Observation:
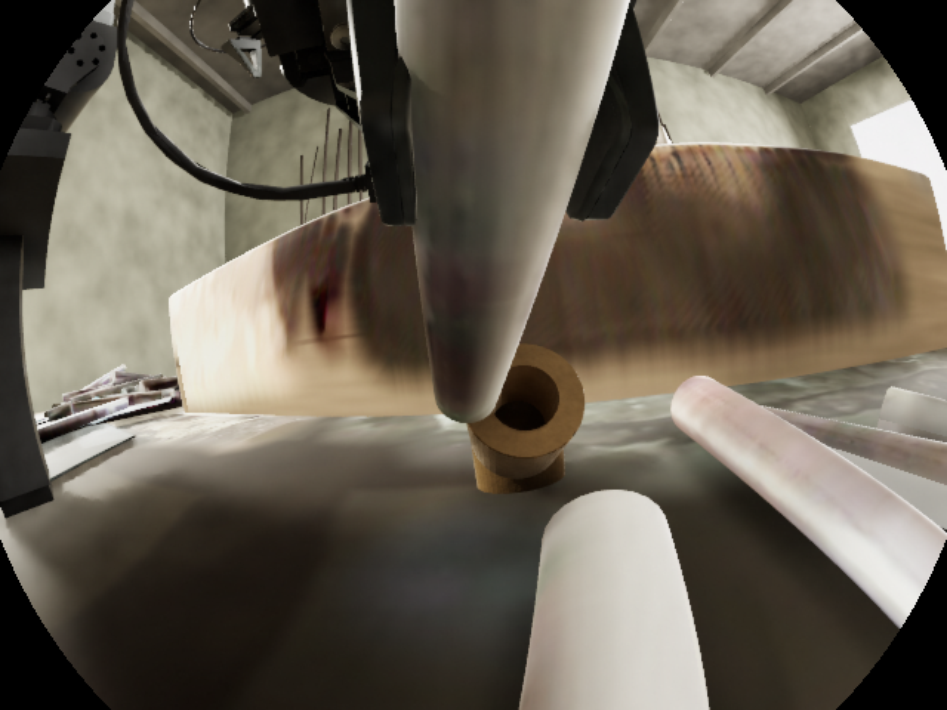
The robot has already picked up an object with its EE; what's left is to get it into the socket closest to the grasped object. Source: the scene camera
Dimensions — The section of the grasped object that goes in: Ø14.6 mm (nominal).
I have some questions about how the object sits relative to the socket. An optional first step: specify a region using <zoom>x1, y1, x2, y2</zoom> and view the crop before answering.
<zoom>310, 210, 630, 530</zoom>
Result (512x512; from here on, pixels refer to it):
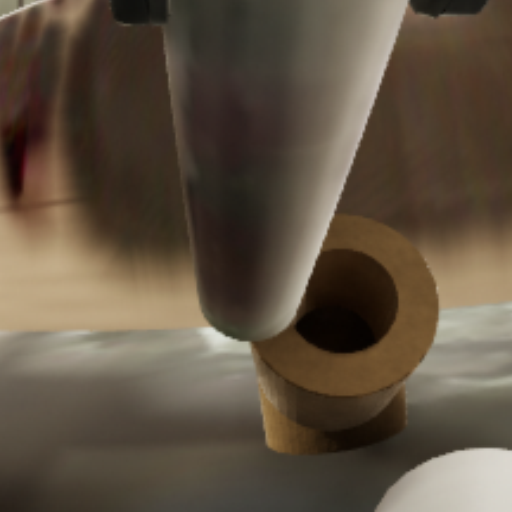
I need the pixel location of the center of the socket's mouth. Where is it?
(342, 299)
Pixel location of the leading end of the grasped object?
(248, 297)
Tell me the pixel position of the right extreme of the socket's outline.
(398, 299)
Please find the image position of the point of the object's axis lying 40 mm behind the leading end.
(274, 59)
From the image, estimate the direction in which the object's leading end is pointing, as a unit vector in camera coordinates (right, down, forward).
[-0.07, 0.53, 0.84]
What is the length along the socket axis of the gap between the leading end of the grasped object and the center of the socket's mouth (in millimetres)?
10 mm
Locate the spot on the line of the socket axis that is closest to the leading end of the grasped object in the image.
(348, 271)
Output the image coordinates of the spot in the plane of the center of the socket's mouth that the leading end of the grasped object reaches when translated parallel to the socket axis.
(253, 322)
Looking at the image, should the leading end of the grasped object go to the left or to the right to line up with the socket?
Right
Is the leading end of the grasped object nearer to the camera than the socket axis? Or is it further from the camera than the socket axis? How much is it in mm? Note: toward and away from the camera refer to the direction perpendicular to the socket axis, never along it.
Nearer, 4 mm
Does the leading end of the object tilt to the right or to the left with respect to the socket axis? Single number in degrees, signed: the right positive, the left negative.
-6.6
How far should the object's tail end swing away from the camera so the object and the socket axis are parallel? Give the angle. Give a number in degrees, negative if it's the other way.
-3.7
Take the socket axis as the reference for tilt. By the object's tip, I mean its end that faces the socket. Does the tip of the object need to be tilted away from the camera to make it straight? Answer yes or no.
yes
